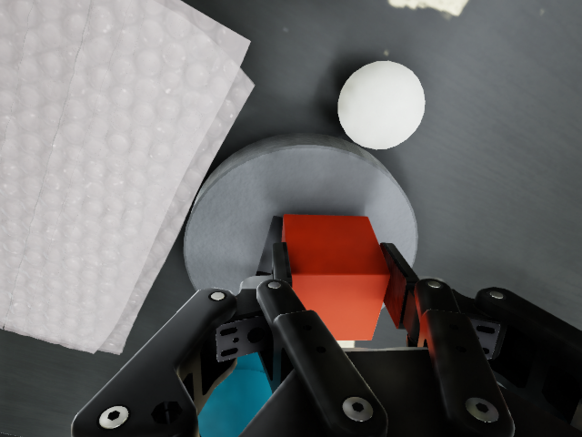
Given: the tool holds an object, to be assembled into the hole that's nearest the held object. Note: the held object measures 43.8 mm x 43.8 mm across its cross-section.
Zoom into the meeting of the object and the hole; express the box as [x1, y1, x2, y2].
[160, 130, 420, 390]
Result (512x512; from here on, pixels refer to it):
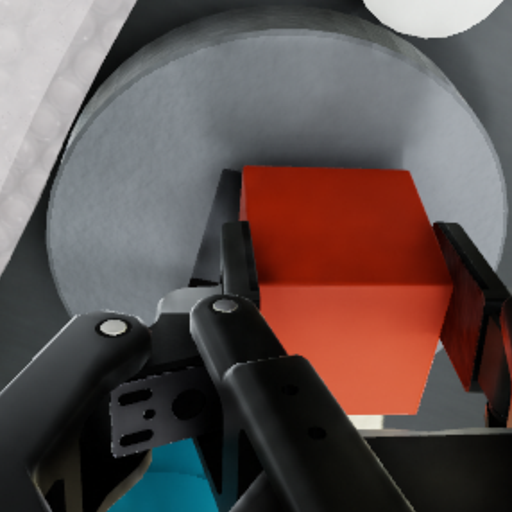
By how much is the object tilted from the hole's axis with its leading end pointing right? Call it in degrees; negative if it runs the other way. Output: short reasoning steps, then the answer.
Leading end at (317, 231)
30 mm back along its center line: (332, 311)
If it were straight, that would be at (333, 302)
The difference has a component of 2.0 px left
At about 4.16 px/mm, that's 2.0 / 4.16 = 0.5 mm
Its back end leans asin(0.5 / 30) = 1° that way, so its leading end points right
So: 1
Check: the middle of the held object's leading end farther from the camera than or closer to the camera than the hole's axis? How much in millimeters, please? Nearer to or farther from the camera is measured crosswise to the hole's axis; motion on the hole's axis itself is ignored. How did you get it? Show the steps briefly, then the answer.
Leading end at (317, 231), hole at (280, 252)
Gap along the axis ≈ 4.6 mm
Pushed straight in, it lands at (315, 222)
Its miss has a component of 23.0 px closer to the camera
Scale that way ≈ 2.9 px/mm
Offset = 23.0 / 2.9 = 7.9 mm
So: Closer, 7.9 mm
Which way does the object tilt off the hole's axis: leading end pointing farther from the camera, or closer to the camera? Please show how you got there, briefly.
Leading end at (317, 231)
30 mm back along its center line: (332, 311)
If it were straight, that would be at (333, 302)
The difference has a component of 9.3 px farther from the camera
At about 3.22 px/mm, that's 9.3 / 3.22 = 2.9 mm
Its back end leans asin(2.9 / 30) = 6° that way, so its leading end points closer to the camera
So: Closer
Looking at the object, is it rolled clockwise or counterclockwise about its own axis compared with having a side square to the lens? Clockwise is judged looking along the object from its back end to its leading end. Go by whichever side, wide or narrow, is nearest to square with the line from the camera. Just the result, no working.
Clockwise
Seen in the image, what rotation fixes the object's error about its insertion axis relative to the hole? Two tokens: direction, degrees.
clockwise 12
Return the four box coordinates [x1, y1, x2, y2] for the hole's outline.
[184, 168, 381, 325]
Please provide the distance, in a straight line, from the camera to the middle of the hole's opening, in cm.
21.0 cm
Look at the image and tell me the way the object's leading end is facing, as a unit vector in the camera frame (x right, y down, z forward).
[-0.06, -0.57, 0.82]
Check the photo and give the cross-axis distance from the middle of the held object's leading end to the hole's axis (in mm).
13.8 mm
